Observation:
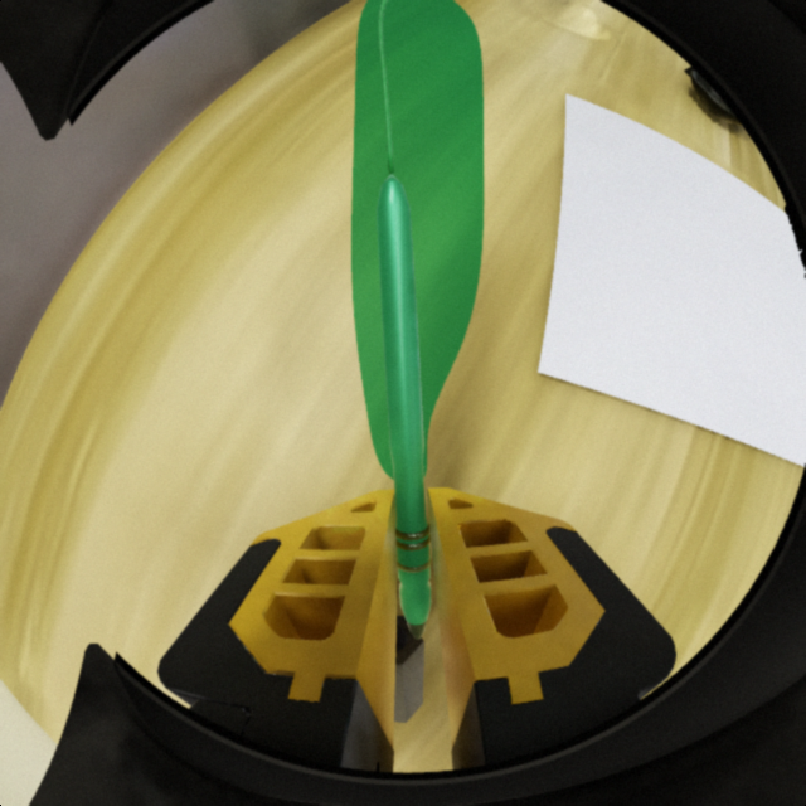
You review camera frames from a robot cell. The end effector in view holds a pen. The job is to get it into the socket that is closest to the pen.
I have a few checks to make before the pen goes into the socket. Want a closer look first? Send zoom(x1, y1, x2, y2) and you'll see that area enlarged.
zoom(350, 550, 500, 700)
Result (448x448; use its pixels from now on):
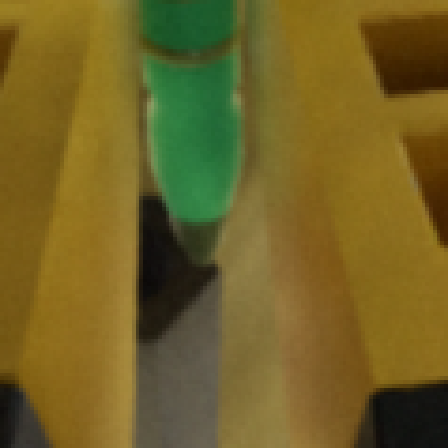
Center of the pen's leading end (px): (202, 261)
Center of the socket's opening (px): (113, 262)
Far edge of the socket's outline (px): (112, 216)
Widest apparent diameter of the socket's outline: 117 px
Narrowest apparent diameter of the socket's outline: 91 px
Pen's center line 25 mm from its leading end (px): (191, 75)
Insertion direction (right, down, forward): [0.03, 0.93, 0.37]
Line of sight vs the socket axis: 34.2°
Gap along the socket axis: 3.2 mm
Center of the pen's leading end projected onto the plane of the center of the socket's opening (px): (202, 277)
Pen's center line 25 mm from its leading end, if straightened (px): (201, 105)

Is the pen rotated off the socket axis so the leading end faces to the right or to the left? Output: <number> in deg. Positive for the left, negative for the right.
-1.3

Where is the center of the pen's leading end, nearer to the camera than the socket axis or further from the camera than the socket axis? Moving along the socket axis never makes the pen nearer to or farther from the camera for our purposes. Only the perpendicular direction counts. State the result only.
Nearer

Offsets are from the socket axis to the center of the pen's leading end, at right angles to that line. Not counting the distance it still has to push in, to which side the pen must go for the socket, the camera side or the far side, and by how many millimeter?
To the far side, 2.6 mm.

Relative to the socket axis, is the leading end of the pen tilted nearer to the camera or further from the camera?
Nearer

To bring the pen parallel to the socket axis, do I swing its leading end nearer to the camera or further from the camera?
Further
